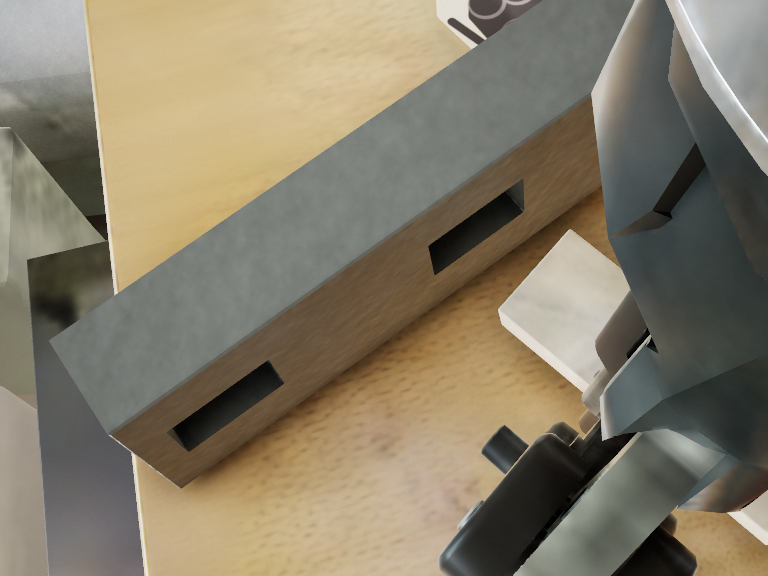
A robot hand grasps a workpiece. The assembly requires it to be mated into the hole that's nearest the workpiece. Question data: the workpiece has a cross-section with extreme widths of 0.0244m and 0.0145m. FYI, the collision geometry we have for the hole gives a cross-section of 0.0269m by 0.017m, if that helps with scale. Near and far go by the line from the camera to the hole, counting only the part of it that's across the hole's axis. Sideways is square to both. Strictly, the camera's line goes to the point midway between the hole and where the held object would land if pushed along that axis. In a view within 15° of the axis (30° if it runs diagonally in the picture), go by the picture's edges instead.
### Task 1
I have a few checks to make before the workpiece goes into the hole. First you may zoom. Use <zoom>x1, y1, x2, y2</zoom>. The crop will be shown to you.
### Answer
<zoom>360, 110, 680, 430</zoom>
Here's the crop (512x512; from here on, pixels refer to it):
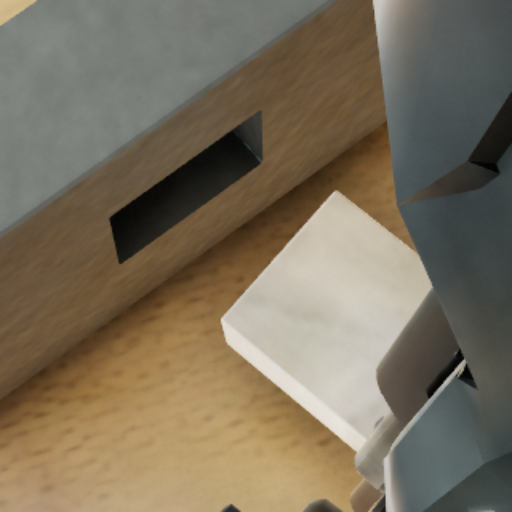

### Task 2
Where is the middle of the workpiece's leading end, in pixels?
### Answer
[279, 267]

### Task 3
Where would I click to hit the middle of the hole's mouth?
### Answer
[188, 188]

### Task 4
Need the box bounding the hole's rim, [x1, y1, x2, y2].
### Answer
[108, 108, 263, 265]

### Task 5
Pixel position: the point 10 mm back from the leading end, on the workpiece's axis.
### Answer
[334, 311]

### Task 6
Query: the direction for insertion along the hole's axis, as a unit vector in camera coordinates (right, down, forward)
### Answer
[-0.58, -0.72, 0.38]

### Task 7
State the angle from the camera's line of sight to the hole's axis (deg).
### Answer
68.3 deg

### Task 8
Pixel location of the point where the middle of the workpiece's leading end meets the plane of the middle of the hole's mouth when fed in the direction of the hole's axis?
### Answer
[202, 179]

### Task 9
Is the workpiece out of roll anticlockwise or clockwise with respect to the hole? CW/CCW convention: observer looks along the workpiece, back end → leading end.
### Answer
anticlockwise

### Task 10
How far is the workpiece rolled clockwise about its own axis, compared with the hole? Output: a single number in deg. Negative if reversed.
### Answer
-6.6

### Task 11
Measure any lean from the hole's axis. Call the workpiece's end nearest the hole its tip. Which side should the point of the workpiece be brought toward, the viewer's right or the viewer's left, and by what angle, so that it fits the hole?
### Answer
The viewer's right, 9.7°

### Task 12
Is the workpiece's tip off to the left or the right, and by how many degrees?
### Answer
The left, 9.7°

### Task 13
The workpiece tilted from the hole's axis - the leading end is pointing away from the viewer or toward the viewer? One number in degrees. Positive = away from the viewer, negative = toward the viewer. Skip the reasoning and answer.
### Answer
-7.1

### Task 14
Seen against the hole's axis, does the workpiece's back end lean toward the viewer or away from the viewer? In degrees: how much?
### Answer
away, 7.1 deg

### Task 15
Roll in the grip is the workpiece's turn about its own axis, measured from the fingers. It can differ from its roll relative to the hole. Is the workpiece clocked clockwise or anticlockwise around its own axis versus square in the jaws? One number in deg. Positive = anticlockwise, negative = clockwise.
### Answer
7.6

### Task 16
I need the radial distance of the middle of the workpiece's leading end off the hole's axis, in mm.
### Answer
2 mm
